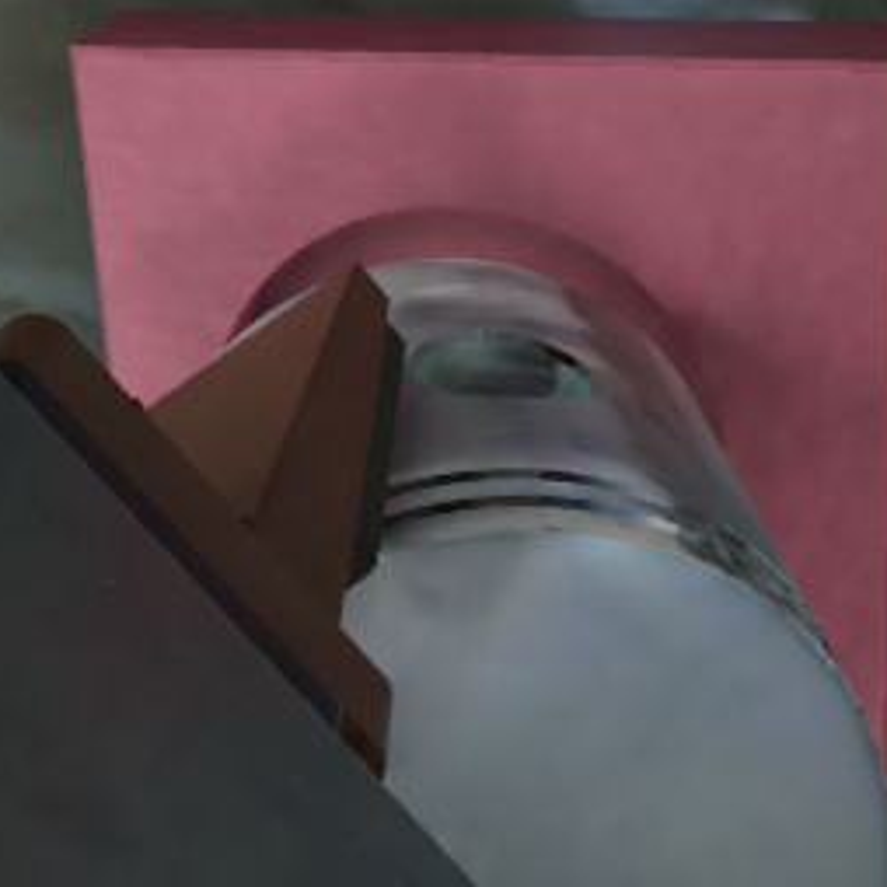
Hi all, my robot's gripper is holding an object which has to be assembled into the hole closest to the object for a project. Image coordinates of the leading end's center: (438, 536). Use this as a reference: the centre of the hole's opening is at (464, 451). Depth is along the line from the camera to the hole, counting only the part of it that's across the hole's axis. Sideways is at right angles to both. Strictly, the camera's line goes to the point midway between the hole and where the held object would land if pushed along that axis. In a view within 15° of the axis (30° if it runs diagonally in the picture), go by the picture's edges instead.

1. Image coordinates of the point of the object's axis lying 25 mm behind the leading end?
(460, 656)
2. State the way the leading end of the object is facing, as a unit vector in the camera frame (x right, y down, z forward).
[-0.17, -0.27, 0.95]
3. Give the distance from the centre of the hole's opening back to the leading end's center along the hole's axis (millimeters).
26.4
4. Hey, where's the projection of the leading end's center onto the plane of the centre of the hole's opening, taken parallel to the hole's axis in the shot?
(493, 417)
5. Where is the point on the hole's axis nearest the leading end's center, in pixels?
(406, 573)
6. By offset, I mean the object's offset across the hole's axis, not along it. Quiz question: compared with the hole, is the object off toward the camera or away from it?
Toward it
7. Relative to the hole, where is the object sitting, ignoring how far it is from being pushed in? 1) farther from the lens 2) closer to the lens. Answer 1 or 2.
2
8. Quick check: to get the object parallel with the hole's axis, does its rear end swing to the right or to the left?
left
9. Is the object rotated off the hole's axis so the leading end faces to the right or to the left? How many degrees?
14° left
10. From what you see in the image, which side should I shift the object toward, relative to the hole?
The left
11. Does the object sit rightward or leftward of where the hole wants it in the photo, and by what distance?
Rightward, 1.3 mm
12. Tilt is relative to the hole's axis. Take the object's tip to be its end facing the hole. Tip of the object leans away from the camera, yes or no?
Yes
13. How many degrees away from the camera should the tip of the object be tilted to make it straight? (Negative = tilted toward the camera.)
-12°
